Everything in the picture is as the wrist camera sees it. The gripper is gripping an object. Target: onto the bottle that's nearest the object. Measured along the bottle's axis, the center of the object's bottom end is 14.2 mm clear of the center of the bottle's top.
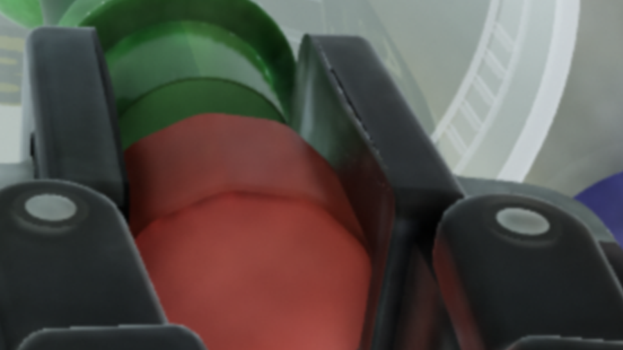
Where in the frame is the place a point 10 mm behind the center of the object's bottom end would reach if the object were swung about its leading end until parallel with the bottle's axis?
x=235, y=283

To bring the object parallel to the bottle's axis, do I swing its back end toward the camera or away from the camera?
away

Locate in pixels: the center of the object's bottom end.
x=215, y=223

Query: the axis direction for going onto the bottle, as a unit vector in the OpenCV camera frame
[-0.02, -0.42, 0.91]

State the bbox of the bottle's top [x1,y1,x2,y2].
[97, 78, 295, 251]

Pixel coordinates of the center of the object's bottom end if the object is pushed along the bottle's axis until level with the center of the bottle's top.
x=191, y=150

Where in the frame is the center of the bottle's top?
x=196, y=167

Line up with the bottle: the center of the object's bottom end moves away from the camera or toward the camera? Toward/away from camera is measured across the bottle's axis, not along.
away

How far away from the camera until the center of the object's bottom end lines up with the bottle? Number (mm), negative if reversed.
2

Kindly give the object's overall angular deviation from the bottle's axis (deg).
2
